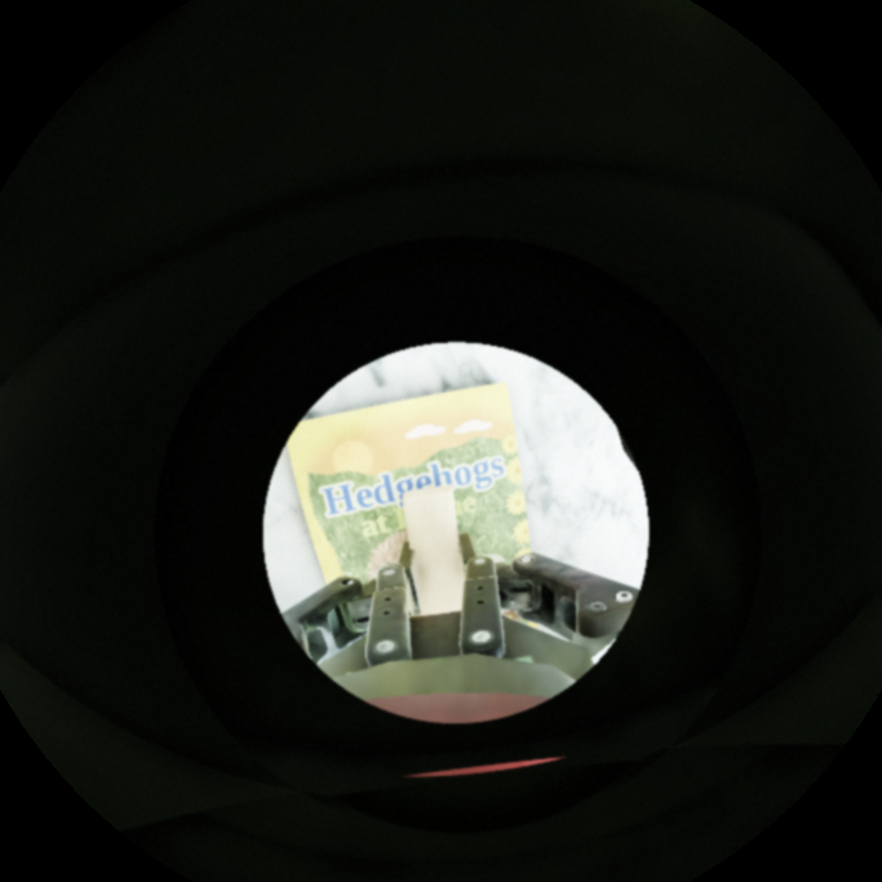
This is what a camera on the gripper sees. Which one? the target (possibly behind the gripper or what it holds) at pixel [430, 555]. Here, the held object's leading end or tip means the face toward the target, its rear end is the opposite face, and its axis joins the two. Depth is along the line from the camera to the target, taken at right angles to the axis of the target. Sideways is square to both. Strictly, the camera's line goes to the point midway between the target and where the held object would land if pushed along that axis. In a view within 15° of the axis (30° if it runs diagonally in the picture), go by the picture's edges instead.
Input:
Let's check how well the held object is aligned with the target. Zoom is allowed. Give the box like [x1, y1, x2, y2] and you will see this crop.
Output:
[100, 250, 600, 750]
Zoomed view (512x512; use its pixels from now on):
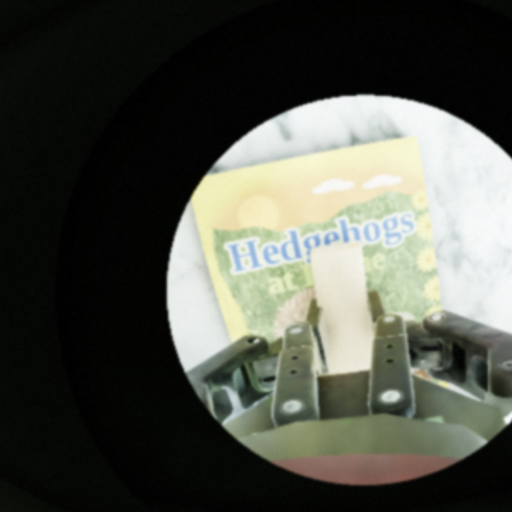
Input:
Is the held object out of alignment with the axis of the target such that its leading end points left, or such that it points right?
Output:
right
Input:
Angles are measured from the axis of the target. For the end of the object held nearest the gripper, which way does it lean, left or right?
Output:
left
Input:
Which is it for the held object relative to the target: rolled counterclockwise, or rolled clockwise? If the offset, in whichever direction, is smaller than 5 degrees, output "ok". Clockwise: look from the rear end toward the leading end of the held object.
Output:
ok
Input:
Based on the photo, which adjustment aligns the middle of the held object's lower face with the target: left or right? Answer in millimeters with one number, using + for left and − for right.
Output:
4.5
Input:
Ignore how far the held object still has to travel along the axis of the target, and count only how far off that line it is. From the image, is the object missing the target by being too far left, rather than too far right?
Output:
No
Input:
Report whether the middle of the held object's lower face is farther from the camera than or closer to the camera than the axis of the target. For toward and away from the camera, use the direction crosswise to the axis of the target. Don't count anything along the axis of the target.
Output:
closer
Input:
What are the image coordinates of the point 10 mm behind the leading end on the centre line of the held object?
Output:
(345, 317)
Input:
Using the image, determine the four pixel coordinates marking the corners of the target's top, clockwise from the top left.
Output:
(186, 179), (417, 134), (449, 395), (273, 447)
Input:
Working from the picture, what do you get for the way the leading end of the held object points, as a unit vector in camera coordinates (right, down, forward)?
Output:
[-0.01, -0.09, 1.00]
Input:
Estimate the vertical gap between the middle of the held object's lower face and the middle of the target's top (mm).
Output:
15.1
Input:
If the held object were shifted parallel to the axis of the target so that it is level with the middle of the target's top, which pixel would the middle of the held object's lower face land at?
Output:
(340, 300)
